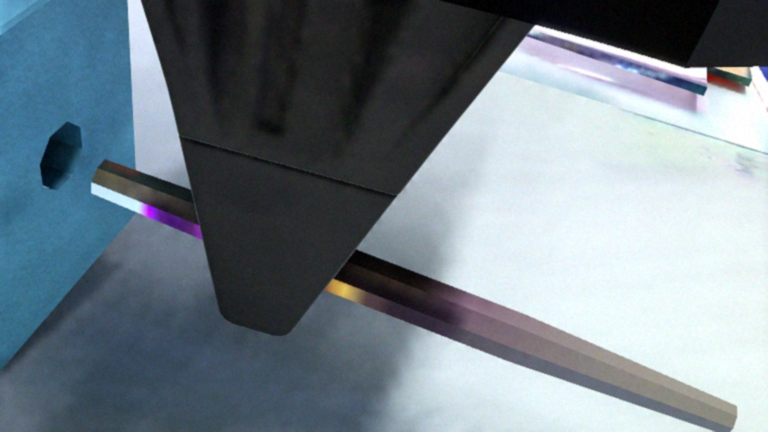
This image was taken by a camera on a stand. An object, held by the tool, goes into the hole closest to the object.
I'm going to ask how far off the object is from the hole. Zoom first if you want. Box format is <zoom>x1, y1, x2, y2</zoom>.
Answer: <zoom>20, 70, 220, 270</zoom>
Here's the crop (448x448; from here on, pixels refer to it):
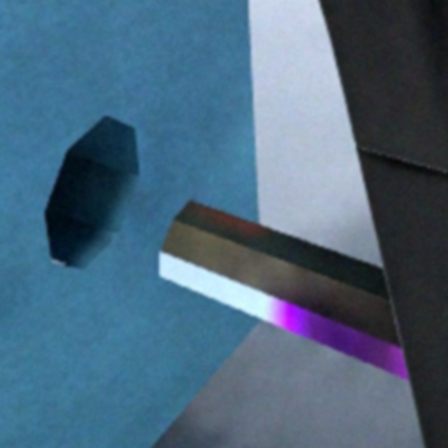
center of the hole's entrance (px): (93, 193)
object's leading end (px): (180, 239)
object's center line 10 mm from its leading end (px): (315, 291)
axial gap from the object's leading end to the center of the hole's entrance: 6.2 mm
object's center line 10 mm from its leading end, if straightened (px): (313, 285)
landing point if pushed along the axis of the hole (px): (99, 211)
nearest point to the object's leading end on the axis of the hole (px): (176, 222)
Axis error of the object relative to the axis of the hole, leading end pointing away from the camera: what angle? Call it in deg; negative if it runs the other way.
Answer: -5
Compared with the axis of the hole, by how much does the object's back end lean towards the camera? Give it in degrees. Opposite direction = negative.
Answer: -5
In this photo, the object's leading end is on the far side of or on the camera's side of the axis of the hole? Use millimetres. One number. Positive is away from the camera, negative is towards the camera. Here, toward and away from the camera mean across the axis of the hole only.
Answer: 1.5
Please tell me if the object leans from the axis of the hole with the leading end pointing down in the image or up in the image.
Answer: up
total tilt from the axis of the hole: 6 degrees
